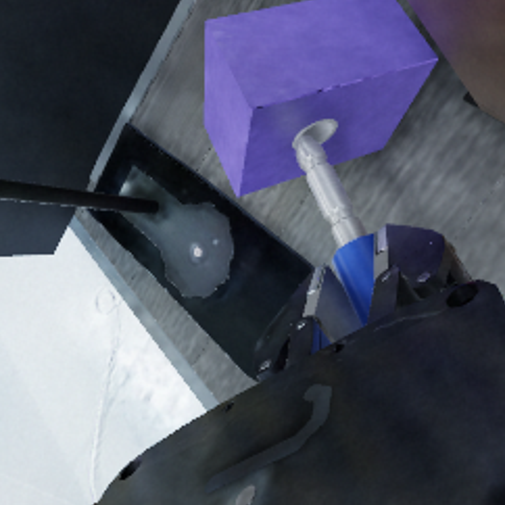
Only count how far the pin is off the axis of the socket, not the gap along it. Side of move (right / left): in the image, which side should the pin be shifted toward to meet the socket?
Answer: Right

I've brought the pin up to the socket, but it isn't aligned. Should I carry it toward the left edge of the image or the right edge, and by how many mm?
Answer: The right edge, 5.6 mm

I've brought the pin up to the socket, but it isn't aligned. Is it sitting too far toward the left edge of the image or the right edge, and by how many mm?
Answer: The left edge, 5.6 mm

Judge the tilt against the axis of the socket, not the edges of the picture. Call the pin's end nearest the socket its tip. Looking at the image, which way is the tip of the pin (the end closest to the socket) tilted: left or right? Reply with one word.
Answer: right

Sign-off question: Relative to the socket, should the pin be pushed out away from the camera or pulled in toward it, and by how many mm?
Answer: Out away from the camera, 3.4 mm

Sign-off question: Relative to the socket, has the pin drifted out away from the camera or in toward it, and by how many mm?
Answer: In toward the camera, 3.4 mm

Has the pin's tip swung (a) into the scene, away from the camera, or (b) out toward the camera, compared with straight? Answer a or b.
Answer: a

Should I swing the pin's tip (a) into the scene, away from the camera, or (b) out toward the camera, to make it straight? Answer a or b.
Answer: b
